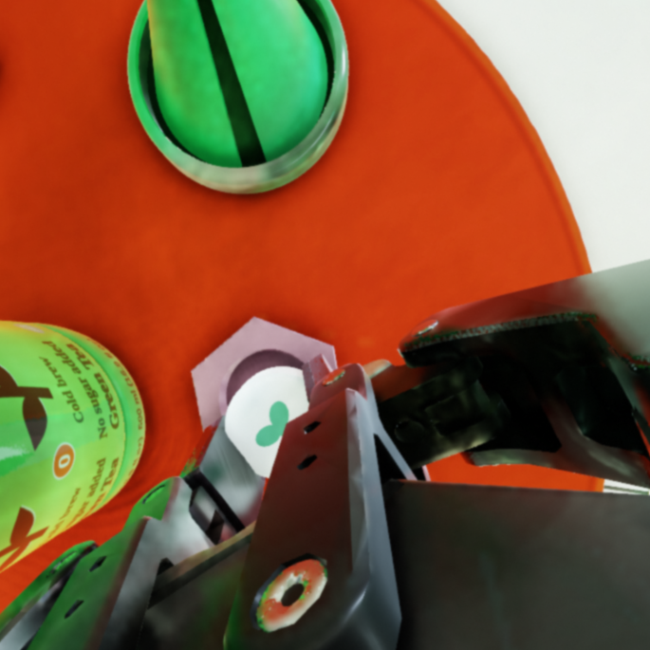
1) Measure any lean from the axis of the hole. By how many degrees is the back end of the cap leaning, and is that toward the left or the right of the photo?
2°, toward the right.

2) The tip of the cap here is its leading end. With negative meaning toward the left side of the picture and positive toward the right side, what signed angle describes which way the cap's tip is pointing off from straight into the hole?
-2°

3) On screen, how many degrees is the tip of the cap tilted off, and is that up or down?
5°, up

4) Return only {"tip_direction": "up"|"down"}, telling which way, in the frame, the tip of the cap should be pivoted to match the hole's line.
{"tip_direction": "down"}

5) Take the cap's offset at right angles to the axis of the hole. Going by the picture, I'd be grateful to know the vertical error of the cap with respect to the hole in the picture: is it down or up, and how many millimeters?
Down, 4 mm

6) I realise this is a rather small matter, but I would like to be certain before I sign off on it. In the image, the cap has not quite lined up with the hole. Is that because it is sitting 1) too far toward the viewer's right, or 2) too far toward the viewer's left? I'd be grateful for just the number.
1

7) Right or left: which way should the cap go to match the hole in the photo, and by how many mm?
Left, 5 mm

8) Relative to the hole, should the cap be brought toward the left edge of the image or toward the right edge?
It should be brought toward the left edge.
